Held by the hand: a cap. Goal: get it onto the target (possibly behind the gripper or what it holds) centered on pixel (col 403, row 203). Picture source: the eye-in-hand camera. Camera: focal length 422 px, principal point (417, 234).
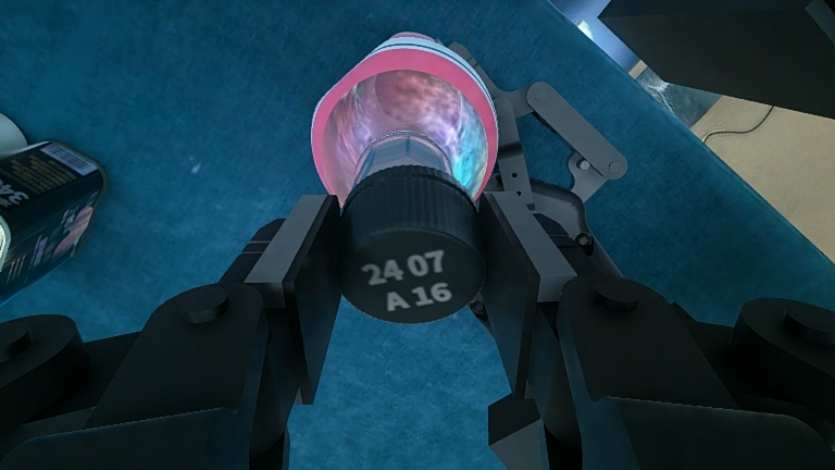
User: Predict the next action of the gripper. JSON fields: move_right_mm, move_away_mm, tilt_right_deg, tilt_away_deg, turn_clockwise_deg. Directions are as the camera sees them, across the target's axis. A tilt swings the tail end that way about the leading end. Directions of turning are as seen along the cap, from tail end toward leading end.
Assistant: {"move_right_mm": -1.6, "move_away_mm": -2.0, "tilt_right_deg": -1, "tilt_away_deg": -17, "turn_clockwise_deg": 0}

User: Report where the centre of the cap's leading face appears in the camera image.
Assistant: (409, 221)

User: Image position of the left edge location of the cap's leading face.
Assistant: (341, 221)

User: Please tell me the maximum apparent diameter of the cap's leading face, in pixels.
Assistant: 136

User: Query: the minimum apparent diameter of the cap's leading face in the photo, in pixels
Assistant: 103

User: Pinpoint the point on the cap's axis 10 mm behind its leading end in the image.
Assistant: (410, 252)

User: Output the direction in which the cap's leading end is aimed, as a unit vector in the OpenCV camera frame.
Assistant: [-0.03, -0.68, 0.73]

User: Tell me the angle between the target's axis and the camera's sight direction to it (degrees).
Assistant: 22.1

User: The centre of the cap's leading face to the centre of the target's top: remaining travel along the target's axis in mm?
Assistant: 6 mm

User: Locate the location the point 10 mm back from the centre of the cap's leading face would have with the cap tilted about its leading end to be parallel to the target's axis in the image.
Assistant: (410, 241)

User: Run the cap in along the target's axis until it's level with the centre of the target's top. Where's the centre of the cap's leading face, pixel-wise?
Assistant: (409, 211)
